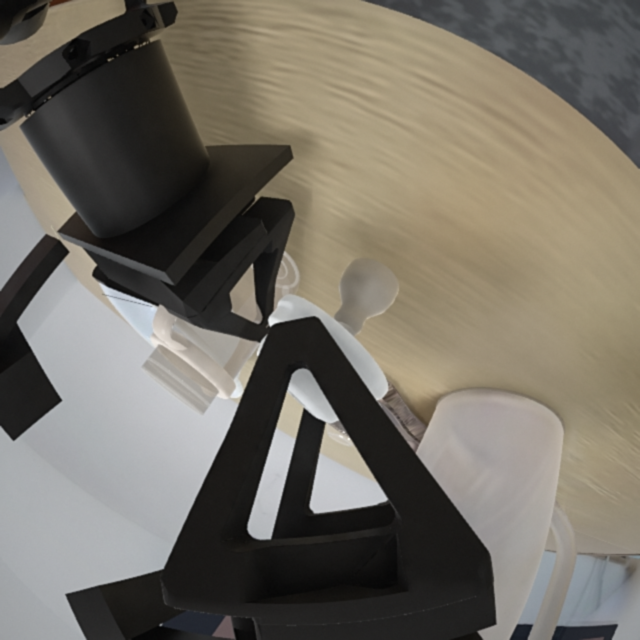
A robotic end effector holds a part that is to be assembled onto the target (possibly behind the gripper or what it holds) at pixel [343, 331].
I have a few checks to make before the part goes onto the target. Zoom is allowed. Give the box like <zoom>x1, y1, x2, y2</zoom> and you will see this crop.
<zoom>230, 250, 450, 470</zoom>
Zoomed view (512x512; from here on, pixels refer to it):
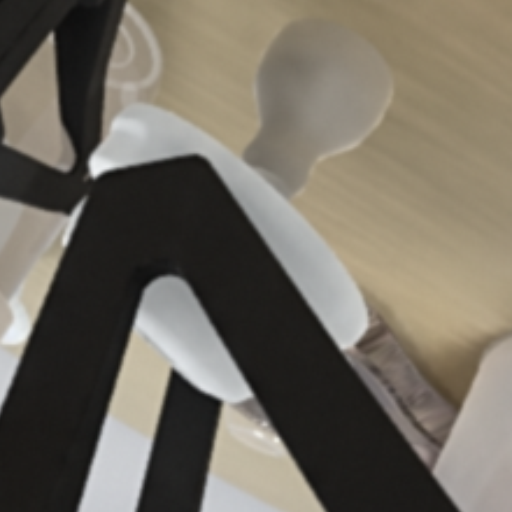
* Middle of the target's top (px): (263, 188)
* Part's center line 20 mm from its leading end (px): (155, 314)
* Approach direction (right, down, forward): [0.47, -0.74, 0.48]
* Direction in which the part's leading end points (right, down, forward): [0.68, -0.69, 0.26]
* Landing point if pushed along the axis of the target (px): (265, 183)
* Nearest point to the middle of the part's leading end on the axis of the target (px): (240, 227)
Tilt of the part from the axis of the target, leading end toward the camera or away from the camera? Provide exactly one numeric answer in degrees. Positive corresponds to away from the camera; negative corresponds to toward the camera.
-11.9
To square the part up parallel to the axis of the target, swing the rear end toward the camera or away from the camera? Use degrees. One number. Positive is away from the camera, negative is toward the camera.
-11.9
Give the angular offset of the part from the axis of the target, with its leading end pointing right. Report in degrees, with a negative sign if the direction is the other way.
12.6
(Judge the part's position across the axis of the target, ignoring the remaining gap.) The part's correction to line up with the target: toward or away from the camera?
Away
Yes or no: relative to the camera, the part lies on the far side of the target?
No
